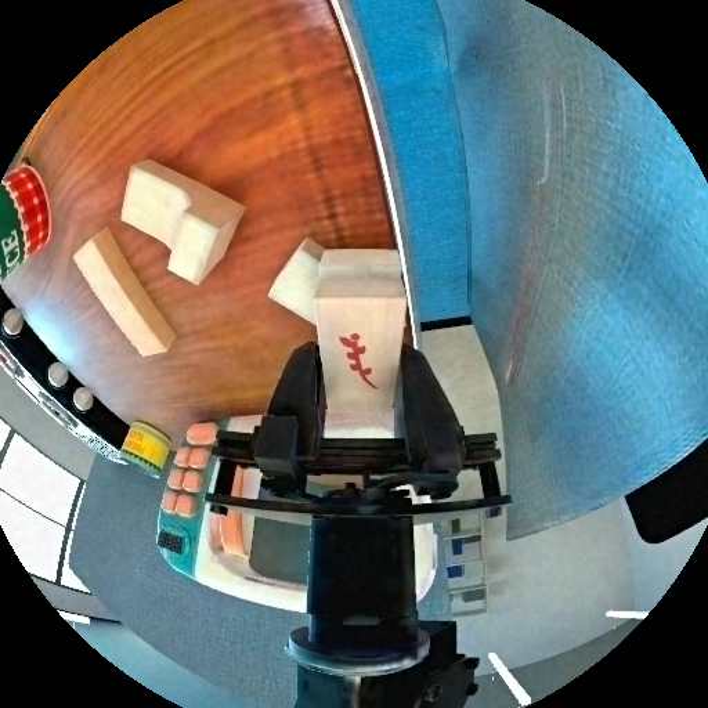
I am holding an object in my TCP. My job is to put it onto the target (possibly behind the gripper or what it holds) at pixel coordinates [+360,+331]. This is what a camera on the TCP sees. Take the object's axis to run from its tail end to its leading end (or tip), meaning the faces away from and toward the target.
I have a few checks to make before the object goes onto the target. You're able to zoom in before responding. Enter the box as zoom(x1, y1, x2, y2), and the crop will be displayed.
zoom(210, 170, 470, 430)
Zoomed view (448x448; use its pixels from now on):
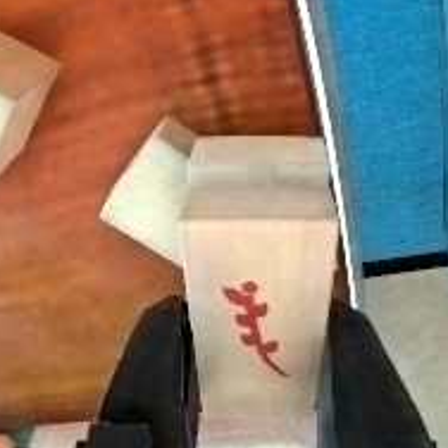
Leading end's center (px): (258, 298)
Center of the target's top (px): (259, 277)
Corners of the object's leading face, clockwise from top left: (187, 185), (330, 186), (309, 379), (207, 378)
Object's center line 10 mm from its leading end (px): (258, 326)
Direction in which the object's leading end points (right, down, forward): [0.02, -0.67, 0.74]
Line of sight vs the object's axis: 39.8°
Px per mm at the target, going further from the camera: 3.1
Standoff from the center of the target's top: 3.2 mm
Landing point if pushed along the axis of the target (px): (259, 289)

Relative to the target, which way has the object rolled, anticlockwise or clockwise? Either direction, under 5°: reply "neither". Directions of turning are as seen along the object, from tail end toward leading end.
neither

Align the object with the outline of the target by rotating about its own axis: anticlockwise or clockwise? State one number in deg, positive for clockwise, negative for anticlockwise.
-0.2

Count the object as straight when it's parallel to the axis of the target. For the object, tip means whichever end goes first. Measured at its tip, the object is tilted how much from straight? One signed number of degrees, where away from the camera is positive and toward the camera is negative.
+4.0°

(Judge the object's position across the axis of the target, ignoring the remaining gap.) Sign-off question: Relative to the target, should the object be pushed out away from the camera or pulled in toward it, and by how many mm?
In toward the camera, 3.9 mm

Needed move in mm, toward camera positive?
3.9 mm
